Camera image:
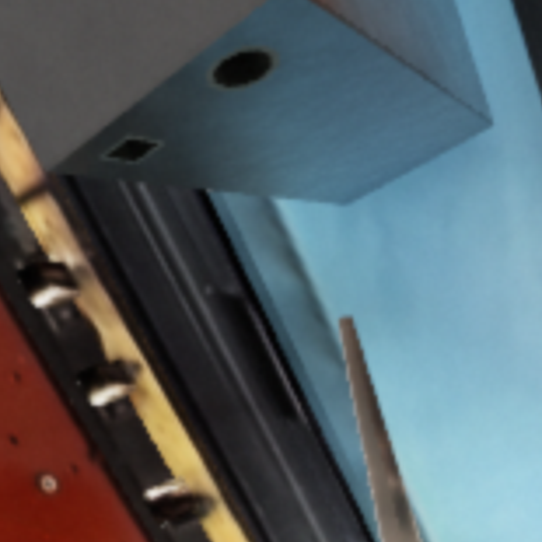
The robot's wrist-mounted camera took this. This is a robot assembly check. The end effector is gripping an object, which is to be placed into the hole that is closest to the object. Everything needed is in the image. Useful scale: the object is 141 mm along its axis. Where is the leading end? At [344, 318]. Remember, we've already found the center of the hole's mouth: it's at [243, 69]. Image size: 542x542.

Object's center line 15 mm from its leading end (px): [373, 432]
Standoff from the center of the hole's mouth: 28.2 mm
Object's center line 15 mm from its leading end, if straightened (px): [390, 426]
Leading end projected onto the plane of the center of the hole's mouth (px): [243, 78]
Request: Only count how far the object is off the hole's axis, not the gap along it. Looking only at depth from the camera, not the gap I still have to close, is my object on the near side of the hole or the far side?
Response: It's on the far side.
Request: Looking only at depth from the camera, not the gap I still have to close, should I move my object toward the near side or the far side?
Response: Toward the near side.
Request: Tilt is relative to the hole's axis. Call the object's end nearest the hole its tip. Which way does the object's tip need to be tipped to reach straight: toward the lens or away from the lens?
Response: Toward the lens, by 10°.
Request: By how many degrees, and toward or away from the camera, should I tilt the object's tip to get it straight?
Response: 10 degrees, toward the camera.
